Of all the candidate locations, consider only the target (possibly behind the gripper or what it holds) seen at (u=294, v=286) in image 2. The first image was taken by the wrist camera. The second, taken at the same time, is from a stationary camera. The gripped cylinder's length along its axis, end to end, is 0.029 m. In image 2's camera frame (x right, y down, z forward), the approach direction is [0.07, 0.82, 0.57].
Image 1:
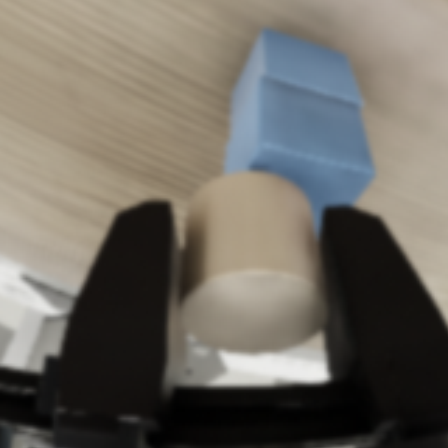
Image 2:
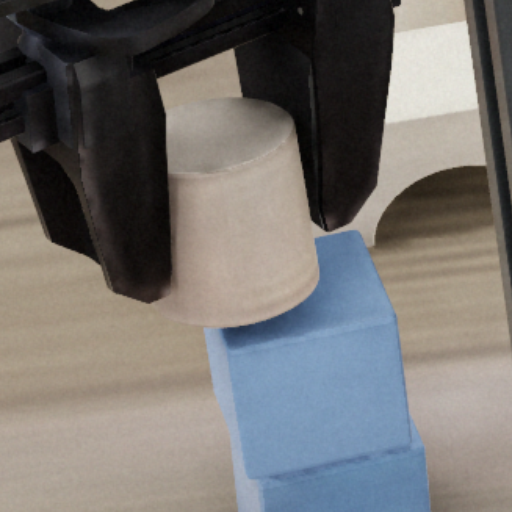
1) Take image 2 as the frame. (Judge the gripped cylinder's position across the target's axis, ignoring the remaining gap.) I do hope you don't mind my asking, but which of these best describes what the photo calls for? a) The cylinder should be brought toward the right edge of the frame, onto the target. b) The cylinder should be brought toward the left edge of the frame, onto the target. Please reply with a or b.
a

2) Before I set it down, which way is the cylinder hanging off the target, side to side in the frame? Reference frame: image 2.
Left
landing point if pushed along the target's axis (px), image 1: [249, 201]
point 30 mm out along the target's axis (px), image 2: [276, 139]
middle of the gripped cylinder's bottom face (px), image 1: [249, 216]
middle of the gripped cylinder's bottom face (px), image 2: [235, 289]
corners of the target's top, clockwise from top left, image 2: [191, 259], [359, 224], [398, 314], [227, 350]
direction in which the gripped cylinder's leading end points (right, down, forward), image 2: [0.13, 0.88, 0.46]

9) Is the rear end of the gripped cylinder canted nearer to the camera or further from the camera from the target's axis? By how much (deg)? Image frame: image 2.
8 degrees further
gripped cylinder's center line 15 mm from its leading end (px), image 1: [251, 264]
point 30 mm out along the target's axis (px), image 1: [307, 311]
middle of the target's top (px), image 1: [296, 201]

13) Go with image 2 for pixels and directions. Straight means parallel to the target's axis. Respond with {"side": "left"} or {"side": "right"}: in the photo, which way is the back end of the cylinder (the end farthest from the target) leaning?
{"side": "left"}

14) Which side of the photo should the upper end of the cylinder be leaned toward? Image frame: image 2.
The right.
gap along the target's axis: 5 mm
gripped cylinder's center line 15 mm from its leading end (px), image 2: [222, 210]
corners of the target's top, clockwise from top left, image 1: [260, 146], [379, 175], [325, 244], [218, 221]

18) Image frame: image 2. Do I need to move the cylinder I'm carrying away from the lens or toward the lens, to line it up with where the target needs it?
I need to move it away from the lens.
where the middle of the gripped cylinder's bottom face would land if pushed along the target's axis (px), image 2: [238, 311]
